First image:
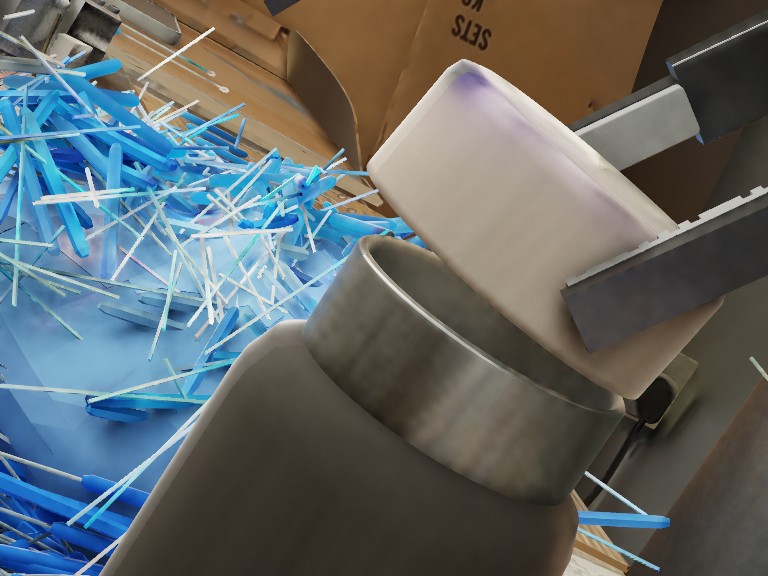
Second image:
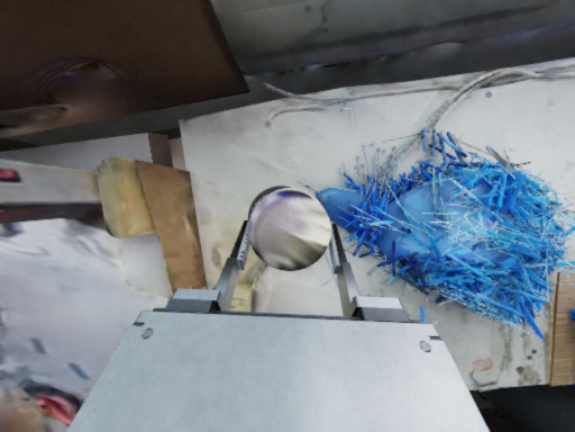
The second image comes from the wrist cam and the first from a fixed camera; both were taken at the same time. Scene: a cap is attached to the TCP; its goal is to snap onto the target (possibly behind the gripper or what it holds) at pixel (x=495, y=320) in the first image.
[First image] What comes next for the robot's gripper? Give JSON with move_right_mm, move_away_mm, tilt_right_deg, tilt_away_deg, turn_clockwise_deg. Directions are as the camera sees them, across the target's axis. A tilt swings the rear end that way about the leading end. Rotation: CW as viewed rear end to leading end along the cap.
{"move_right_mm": 3.0, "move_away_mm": -10.7, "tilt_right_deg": -8, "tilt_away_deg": -2, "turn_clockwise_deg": 0}
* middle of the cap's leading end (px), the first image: (503, 278)
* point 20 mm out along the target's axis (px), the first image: (553, 232)
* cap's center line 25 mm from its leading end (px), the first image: (589, 179)
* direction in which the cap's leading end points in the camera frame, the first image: [-0.64, 0.75, 0.19]
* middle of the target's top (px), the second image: (278, 222)
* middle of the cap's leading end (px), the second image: (290, 224)
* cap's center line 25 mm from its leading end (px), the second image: (289, 232)
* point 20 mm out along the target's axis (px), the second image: (277, 225)
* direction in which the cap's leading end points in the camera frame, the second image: [0.05, -0.22, 0.97]
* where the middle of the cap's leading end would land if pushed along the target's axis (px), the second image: (290, 223)
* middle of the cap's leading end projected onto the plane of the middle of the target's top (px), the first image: (487, 302)
